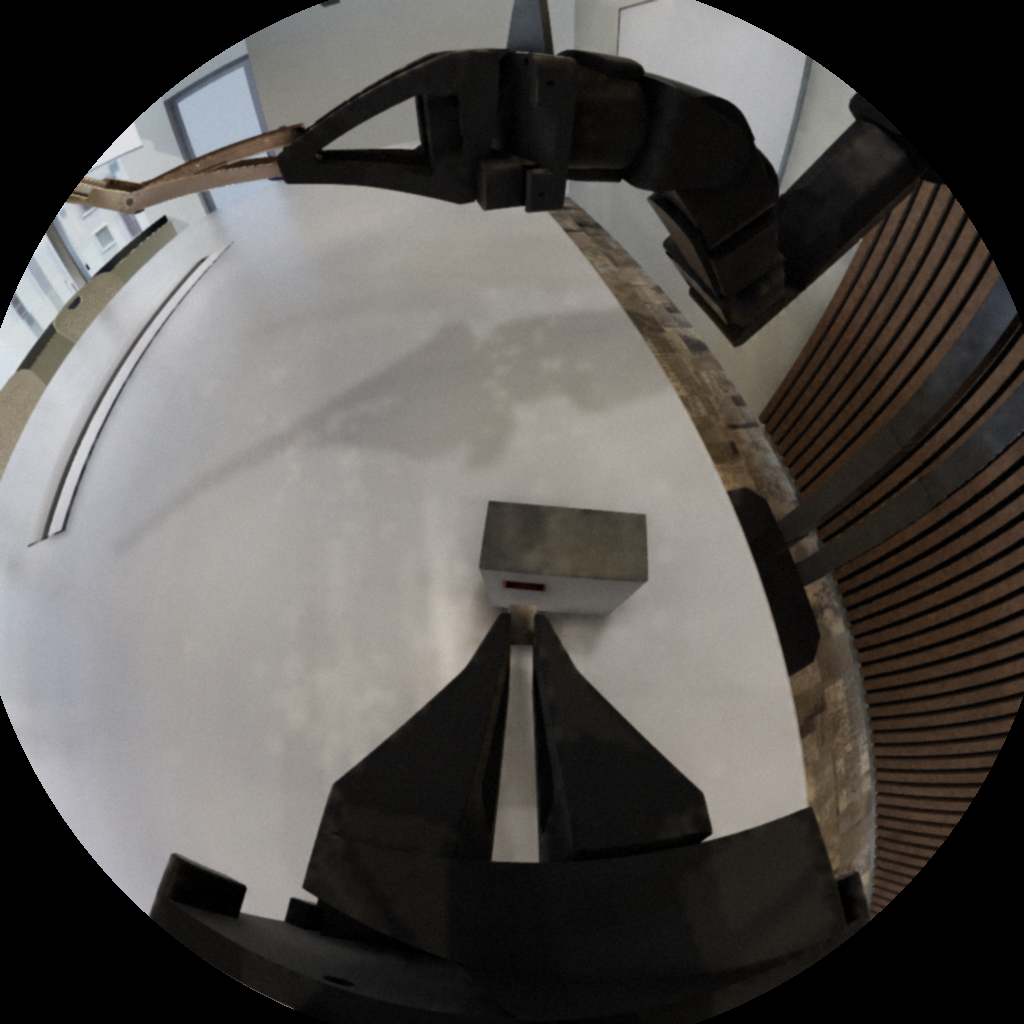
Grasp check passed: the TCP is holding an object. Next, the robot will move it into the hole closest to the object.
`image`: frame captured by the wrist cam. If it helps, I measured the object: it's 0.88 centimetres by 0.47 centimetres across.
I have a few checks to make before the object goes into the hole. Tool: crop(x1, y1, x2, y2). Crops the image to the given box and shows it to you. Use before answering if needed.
crop(470, 550, 580, 660)
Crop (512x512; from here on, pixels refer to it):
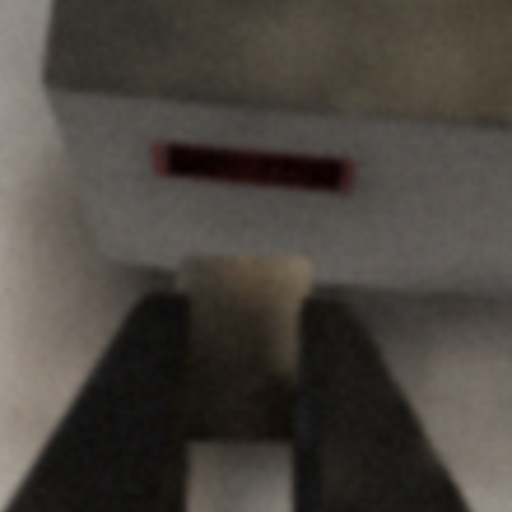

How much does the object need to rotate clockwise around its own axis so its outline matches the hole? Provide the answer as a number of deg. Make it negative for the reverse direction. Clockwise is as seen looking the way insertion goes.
-0.4

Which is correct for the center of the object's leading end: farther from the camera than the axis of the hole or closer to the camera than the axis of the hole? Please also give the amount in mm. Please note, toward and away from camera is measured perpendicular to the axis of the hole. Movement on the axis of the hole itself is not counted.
2.6 mm farther

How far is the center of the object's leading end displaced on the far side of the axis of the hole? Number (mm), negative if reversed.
2.6

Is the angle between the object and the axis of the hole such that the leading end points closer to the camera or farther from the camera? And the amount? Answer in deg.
15.8 degrees closer

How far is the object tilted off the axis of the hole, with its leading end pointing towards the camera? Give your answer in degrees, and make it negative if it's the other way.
15.8

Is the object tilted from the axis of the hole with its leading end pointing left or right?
left

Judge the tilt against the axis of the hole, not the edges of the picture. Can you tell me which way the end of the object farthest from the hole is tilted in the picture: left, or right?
Right

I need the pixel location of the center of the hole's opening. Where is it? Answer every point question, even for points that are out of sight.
(252, 168)

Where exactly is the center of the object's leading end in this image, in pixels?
(245, 254)

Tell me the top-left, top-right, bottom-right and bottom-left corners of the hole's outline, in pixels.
(161, 143), (345, 160), (339, 191), (166, 175)

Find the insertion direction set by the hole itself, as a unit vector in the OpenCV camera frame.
[0.11, -0.89, 0.44]

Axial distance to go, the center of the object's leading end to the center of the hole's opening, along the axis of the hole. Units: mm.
5.3 mm

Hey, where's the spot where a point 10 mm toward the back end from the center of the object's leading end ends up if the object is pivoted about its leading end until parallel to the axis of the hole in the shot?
(230, 401)

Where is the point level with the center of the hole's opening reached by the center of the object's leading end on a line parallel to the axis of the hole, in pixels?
(253, 178)
